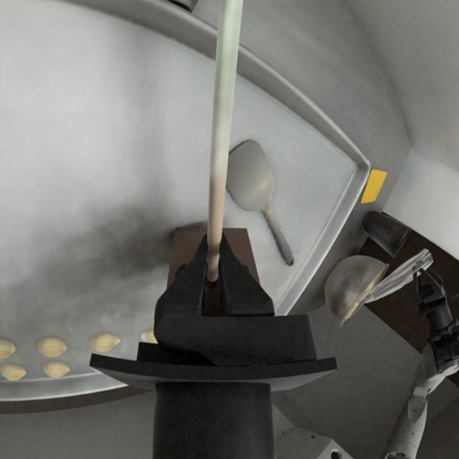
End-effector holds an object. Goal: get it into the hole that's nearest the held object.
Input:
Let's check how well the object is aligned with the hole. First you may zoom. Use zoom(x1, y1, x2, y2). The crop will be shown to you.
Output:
zoom(140, 190, 270, 320)
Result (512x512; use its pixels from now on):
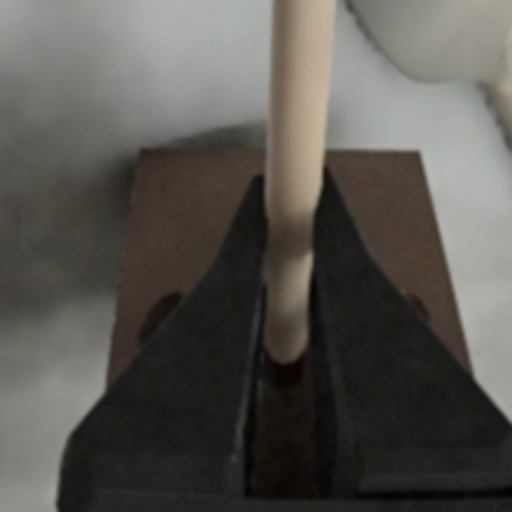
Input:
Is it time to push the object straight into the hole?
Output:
No. Tilt the object's rear end 7° further from the camera, pivoting on its leading end. Then push it straight in.
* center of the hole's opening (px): [286, 338]
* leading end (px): [286, 333]
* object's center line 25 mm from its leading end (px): [290, 251]
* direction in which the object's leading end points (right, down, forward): [-0.08, 0.73, 0.68]
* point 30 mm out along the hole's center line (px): [291, 223]
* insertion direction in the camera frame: [-0.07, 0.81, 0.58]
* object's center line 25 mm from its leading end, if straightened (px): [289, 238]
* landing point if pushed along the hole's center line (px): [286, 338]
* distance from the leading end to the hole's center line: 0.3 mm
